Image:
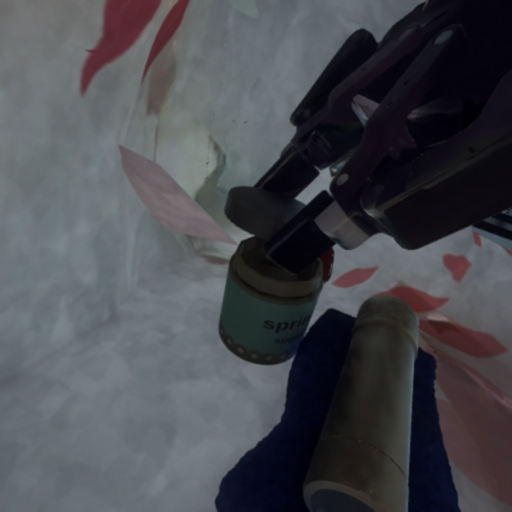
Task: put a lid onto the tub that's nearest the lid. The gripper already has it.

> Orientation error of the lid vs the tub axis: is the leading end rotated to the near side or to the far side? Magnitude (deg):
4° to the near side
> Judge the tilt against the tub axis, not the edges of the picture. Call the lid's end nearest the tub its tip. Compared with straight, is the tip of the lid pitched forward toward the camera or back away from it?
The tip is pitched forward toward the camera.
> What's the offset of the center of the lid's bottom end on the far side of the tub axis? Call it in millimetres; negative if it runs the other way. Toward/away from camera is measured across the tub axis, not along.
18.8
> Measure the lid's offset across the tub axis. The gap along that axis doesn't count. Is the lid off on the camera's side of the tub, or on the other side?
the other side
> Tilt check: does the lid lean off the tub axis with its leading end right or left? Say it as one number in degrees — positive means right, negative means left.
-5
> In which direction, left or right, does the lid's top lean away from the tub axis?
right
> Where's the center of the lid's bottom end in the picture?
(269, 221)
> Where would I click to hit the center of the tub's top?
(280, 256)
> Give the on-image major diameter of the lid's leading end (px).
95
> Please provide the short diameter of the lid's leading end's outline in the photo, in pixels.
32
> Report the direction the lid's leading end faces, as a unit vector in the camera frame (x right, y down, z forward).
[-0.28, 0.85, 0.45]
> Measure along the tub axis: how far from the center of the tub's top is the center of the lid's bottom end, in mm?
7.9 mm
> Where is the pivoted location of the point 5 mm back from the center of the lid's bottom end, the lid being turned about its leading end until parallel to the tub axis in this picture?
(272, 213)
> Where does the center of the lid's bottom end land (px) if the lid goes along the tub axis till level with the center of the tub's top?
(266, 235)
